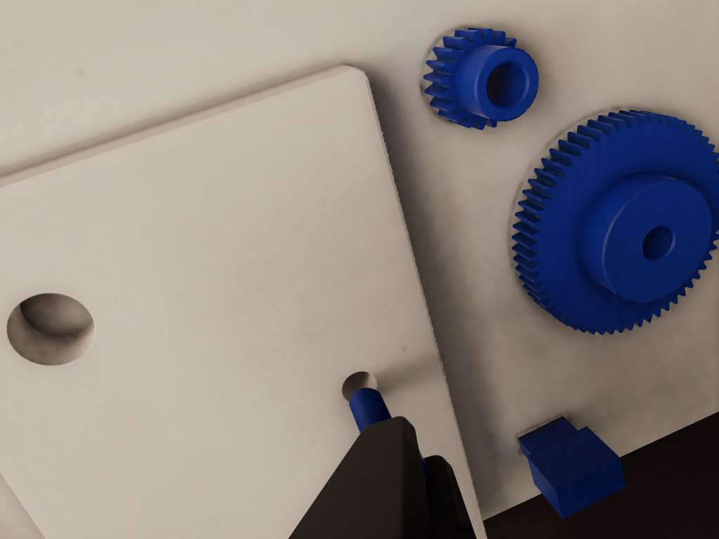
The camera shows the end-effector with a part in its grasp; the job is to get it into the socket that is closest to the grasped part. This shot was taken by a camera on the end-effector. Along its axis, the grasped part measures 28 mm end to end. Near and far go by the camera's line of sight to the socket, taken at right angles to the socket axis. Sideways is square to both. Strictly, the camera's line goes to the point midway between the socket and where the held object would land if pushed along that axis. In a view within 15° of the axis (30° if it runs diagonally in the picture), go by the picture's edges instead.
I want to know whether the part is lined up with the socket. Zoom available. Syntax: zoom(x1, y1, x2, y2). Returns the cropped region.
zoom(300, 340, 400, 440)
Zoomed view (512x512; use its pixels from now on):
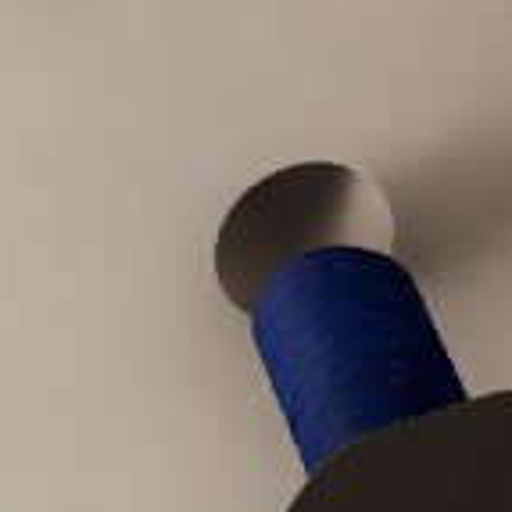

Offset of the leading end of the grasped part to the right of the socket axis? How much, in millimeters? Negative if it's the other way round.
-0.3

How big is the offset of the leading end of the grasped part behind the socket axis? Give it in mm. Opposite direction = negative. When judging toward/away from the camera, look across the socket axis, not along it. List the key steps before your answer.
Leading end at [333, 310], socket at [305, 244]
Gap along the axis ≈ 5.1 mm
Pushed straight in, it lands at [303, 255]
Its miss has a component of 8.2 px away from the viewer
Scale that way ≈ 16.54 px/mm
Offset = 8.2 / 16.54 = 0.5 mm
Answer: 0.5

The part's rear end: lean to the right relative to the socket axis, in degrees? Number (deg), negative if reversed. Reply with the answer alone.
-3
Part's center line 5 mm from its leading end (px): [360, 372]
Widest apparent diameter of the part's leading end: 171 px
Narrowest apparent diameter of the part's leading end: 134 px
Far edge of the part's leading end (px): [365, 368]
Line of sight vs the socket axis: 35°
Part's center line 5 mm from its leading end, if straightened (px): [364, 366]
